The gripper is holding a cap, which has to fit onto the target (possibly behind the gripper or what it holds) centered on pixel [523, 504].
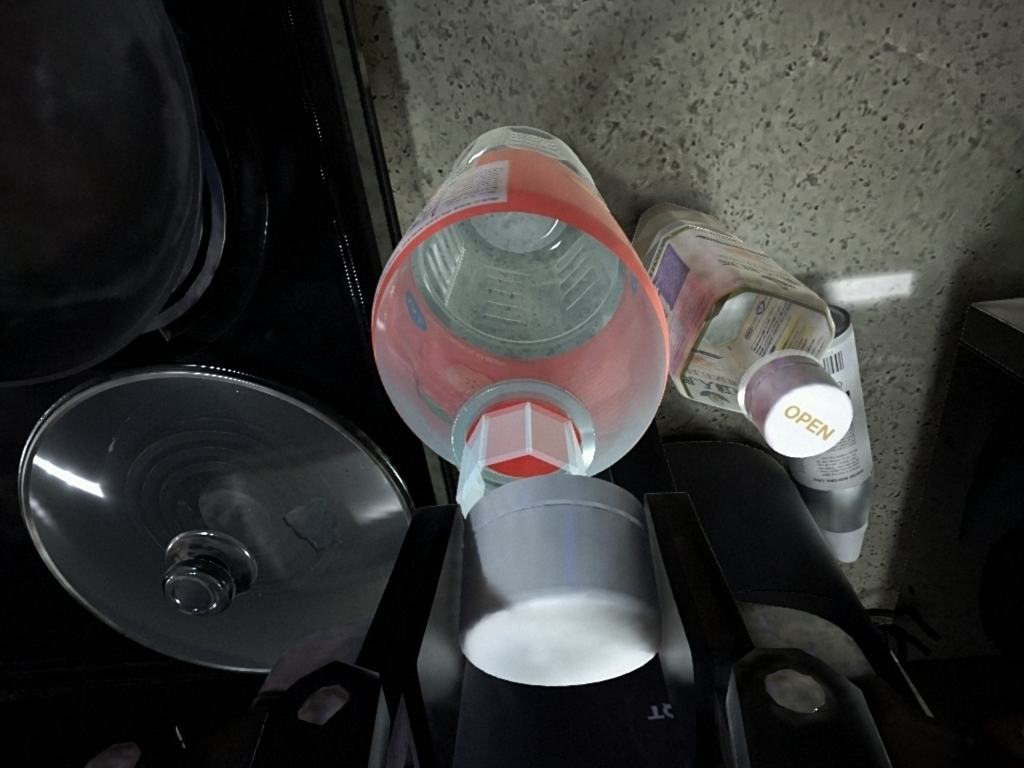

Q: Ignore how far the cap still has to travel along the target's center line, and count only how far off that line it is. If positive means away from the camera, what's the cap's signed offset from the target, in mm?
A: -4.1 mm

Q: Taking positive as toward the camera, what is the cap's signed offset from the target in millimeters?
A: +4.1 mm

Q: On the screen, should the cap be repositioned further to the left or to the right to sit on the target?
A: It should be repositioned further to the left.

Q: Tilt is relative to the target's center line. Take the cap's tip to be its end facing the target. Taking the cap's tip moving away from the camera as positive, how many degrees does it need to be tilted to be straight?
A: 15°
